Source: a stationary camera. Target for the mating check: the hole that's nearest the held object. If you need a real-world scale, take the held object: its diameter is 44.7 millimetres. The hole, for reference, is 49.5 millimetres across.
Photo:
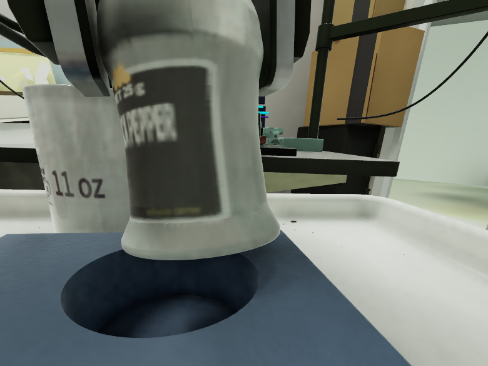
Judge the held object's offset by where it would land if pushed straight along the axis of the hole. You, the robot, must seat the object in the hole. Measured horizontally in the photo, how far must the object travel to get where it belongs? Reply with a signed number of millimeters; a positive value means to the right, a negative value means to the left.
-10 mm
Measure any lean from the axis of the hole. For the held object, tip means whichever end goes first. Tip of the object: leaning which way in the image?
Right
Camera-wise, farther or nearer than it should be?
Farther
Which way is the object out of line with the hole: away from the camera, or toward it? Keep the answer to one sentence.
It is out of line away from the camera.
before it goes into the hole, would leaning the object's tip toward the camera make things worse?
yes
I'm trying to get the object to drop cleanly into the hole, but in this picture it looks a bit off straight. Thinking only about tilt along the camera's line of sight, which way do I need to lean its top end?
Toward the camera
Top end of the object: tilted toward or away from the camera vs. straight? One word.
away
